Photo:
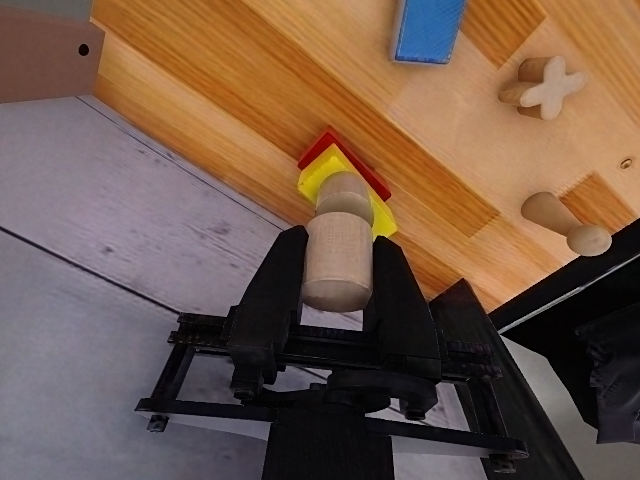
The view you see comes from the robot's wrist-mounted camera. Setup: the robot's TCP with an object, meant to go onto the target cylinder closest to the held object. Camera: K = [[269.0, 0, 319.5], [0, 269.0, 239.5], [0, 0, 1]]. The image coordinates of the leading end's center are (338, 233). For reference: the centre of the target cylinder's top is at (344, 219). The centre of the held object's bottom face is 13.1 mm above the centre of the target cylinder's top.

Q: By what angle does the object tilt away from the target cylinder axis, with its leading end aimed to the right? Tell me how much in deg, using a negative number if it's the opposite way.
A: 3
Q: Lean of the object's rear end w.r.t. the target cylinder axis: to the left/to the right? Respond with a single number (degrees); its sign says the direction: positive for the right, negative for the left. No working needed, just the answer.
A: -3
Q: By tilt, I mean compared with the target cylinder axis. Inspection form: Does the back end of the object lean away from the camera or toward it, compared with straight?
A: The back end leans 21° away from the camera.
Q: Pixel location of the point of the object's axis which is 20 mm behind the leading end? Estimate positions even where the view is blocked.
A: (336, 274)
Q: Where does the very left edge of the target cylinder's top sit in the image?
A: (314, 220)
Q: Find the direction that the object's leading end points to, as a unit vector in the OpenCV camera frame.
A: [0.08, -0.80, 0.59]
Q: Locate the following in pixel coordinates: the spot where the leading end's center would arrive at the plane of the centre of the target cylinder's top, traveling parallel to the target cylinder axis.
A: (338, 219)
